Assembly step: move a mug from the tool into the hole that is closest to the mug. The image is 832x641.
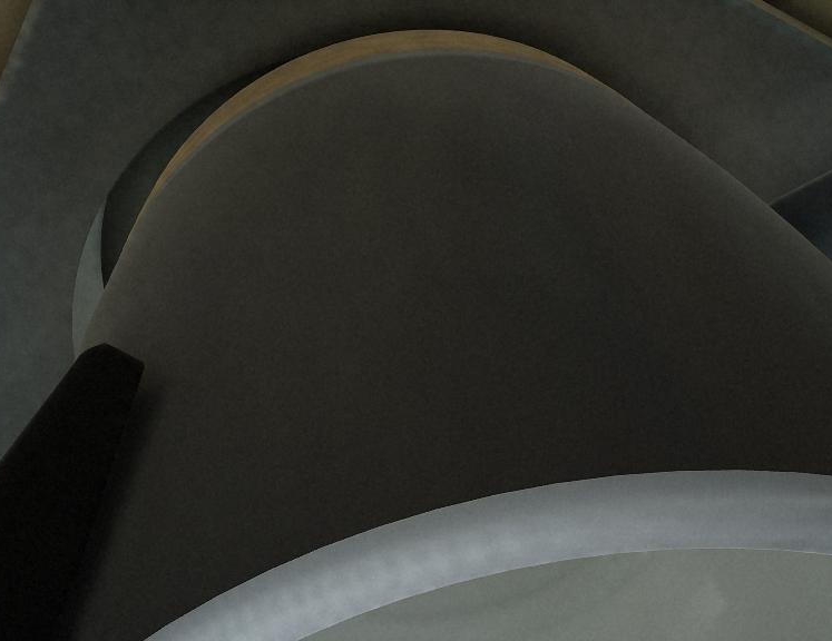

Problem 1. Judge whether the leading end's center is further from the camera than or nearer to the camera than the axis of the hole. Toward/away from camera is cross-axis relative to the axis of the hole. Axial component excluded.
Nearer
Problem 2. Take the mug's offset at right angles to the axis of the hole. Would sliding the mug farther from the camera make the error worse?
No
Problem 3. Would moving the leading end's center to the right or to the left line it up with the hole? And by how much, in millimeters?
Left, 6.2 mm
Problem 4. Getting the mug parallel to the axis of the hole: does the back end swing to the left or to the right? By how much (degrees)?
Left, 1°
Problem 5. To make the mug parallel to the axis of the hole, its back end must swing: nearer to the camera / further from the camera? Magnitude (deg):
Further, 1°
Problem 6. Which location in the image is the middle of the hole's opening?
(365, 340)
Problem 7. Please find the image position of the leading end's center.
(411, 319)
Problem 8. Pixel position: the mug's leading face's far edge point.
(437, 560)
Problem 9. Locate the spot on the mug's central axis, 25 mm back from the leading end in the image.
(431, 416)
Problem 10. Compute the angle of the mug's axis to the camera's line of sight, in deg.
26°
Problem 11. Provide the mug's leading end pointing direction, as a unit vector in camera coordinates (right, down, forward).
[-0.02, -0.42, 0.91]
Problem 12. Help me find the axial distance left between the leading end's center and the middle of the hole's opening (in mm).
6.3 mm
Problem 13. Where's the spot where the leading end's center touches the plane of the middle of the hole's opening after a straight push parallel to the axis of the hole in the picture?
(407, 299)
